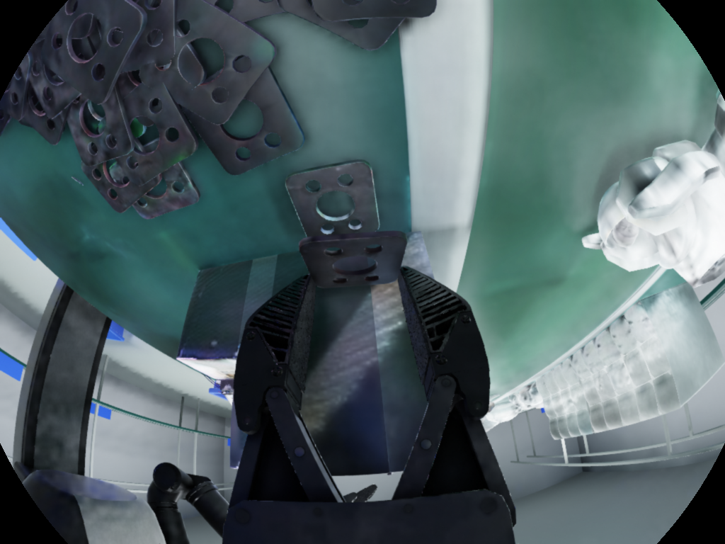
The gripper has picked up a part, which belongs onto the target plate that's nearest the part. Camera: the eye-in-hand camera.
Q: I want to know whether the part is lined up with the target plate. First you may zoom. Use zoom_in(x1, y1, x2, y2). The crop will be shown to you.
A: zoom_in(200, 70, 450, 320)
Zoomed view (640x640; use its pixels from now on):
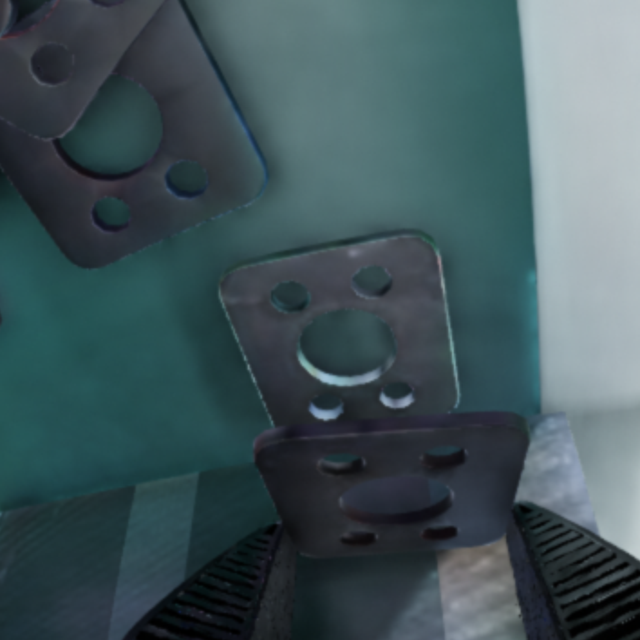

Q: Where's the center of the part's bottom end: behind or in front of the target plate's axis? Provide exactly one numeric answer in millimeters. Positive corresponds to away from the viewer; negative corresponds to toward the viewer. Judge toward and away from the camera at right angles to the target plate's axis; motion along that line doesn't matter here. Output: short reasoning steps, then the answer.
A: Leading end at (395, 490), target plate at (347, 349)
Gap along the axis ≈ 41.2 mm
Pushed straight on, it lands at (386, 362)
Its miss has a component of 15.3 px away from the viewer
Scale that way ≈ 3.05 px/mm
Offset = 15.3 / 3.05 = 5.0 mm
=> 5.0

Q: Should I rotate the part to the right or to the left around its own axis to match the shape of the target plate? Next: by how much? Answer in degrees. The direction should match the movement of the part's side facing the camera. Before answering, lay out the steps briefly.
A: Across its leading end, its midline runs from (275, 499) to (515, 482)
Matched to the target plate, that would run from (279, 505) to (516, 476)
So it's rolled about 7° to the right
=> Left, 7°

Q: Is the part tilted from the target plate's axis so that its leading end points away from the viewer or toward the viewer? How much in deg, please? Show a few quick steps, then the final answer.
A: Leading end at (395, 490)
10 mm back along its center line: (398, 534)
If it were straight, that would be at (398, 529)
The difference has a component of 6.1 px away from the viewer
At about 2.82 px/mm, that's 6.1 / 2.82 = 2.2 mm
Its rear end leans asin(2.2 / 10) = 13° that way, so its leading end points toward the viewer
=> Toward, 13°

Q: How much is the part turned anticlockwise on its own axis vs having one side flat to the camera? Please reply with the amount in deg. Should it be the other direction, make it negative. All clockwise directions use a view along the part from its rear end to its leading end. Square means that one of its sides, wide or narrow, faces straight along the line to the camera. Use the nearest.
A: 0
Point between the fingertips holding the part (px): (398, 513)
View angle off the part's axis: 64°
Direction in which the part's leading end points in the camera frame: [-0.07, -0.91, 0.40]
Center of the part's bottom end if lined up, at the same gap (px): (348, 477)
